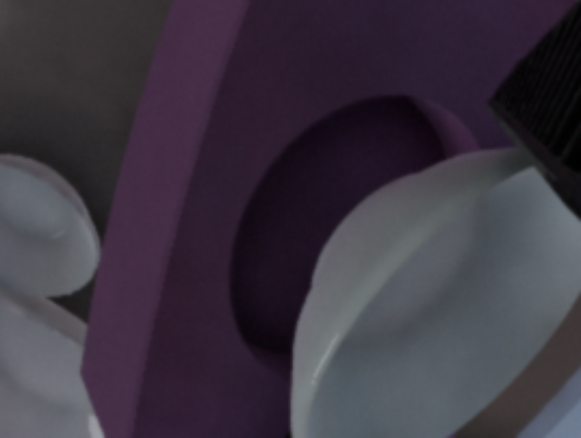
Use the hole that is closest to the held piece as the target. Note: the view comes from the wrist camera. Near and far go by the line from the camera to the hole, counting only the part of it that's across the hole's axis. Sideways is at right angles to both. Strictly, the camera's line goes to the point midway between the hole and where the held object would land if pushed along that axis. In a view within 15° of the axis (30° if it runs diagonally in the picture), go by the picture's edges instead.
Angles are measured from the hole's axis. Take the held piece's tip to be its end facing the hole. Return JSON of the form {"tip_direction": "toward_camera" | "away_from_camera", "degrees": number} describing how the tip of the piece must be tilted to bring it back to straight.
{"tip_direction": "away_from_camera", "degrees": 12}

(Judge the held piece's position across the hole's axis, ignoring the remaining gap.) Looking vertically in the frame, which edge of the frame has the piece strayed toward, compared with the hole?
The top edge

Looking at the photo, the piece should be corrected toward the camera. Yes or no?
No

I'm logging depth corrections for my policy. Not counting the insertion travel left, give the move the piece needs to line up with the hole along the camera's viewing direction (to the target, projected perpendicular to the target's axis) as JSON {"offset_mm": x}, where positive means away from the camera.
{"offset_mm": 2.7}

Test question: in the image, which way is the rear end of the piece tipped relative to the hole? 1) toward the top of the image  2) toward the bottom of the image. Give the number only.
2
